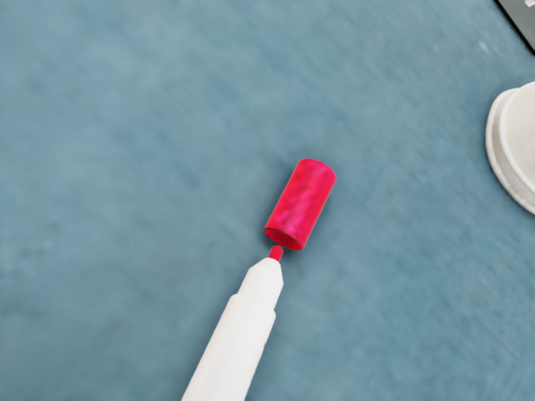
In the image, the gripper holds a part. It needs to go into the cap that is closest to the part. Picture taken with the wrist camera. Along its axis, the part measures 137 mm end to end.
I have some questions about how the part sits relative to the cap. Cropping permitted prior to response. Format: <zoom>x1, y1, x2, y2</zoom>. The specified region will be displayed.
<zoom>170, 180, 330, 340</zoom>
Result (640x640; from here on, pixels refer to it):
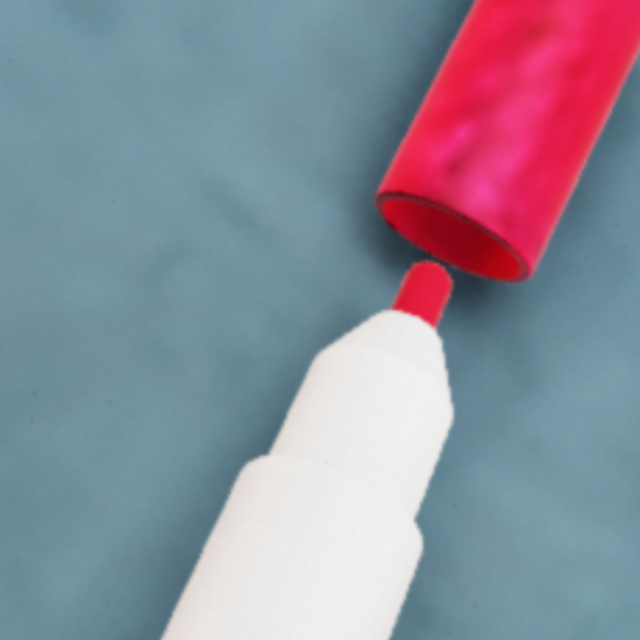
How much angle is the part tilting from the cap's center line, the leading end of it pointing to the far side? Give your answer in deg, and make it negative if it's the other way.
+20
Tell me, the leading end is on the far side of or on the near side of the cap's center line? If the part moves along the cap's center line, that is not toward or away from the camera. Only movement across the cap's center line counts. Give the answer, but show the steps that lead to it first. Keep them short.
Leading end at (434, 269), cap at (451, 239)
Gap along the axis ≈ 5.0 mm
Pushed straight in, it lands at (459, 219)
Its miss has a component of 21.9 px to the near side
Scale that way ≈ 3.42 px/mm
Offset = 21.9 / 3.42 = 6.4 mm
Answer: Near side
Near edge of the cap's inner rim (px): (461, 218)
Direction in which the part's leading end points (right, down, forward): [0.34, -0.67, 0.66]
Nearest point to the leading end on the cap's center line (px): (427, 288)
